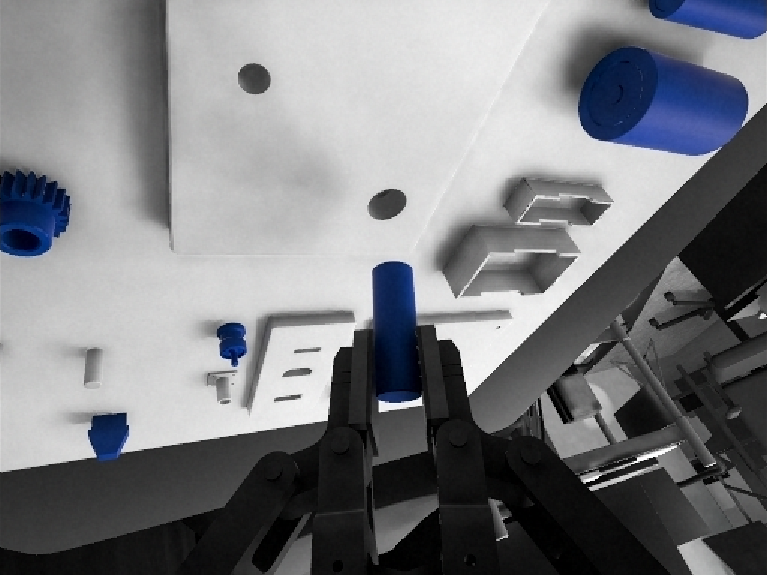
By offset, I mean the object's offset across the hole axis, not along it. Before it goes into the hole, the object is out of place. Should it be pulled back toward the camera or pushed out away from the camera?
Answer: Pulled back
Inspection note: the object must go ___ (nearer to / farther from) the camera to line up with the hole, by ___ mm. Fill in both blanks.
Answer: Nearer to, 5.0 mm
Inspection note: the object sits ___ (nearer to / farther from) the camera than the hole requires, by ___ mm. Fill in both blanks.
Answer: Farther from, 5.0 mm
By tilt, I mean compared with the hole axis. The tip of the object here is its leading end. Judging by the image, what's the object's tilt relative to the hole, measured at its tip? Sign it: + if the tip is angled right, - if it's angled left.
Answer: 16°
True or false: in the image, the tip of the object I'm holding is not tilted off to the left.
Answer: True
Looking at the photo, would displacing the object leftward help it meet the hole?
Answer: No
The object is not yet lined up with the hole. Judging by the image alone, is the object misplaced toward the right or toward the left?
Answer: Toward the left
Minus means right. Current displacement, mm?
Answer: 8.0 mm
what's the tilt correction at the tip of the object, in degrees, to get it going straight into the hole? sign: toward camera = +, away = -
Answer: -3°
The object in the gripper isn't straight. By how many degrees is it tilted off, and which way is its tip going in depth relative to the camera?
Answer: 3°, tip toward the camera
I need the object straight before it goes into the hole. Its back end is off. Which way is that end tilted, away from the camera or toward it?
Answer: Away from the camera.
